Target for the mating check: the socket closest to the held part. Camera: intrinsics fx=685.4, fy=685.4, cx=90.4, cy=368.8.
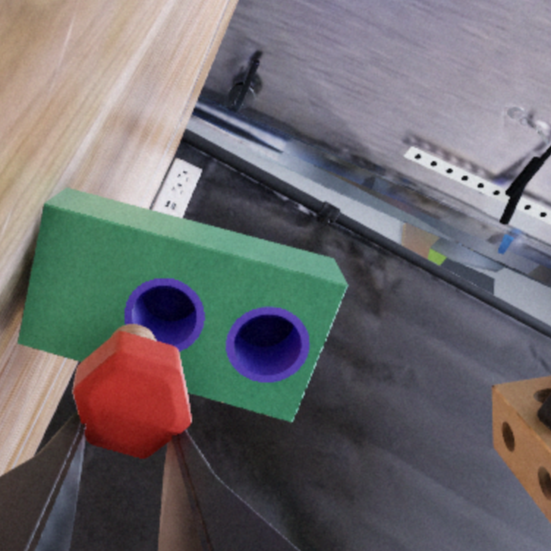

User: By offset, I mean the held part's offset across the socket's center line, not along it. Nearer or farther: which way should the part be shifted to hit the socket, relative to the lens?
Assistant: Nearer
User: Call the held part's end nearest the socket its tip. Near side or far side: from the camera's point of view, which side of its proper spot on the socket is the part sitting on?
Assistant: Far side
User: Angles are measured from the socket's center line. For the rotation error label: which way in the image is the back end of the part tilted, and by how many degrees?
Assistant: Right, 7.7°
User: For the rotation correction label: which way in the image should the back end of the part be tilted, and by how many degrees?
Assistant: Left, 7.7°
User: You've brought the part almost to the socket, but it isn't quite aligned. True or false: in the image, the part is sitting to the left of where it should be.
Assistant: True
